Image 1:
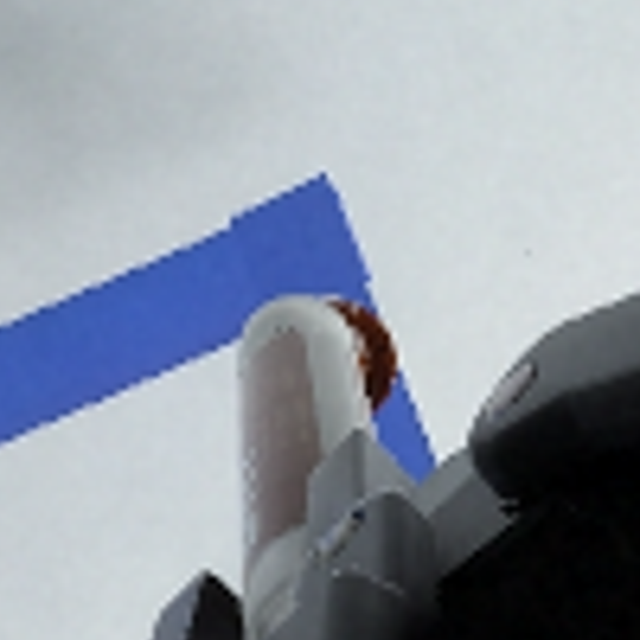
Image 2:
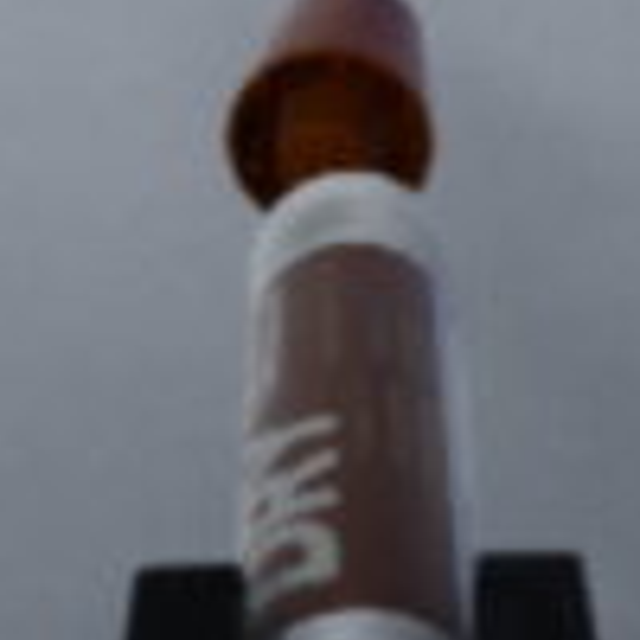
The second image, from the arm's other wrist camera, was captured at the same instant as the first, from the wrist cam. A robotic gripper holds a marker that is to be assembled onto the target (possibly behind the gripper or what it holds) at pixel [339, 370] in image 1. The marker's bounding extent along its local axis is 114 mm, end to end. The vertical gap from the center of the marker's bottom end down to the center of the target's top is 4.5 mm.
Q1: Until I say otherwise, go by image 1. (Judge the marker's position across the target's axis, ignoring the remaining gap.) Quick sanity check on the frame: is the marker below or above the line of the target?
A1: Above
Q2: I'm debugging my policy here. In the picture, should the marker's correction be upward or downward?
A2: Downward
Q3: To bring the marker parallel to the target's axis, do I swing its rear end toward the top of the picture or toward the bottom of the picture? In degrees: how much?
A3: Up, 7.9°
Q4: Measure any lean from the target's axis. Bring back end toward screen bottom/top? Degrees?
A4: Toward screen top, 7.9°
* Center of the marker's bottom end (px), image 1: [295, 353]
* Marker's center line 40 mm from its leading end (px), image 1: [308, 452]
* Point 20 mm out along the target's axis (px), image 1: [348, 396]
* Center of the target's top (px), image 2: [324, 168]
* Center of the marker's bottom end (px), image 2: [352, 263]
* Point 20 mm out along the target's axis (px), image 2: [303, 272]
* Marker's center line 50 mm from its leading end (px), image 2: [357, 514]
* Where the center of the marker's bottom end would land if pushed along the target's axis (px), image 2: [356, 240]
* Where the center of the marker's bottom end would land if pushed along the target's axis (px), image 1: [294, 347]
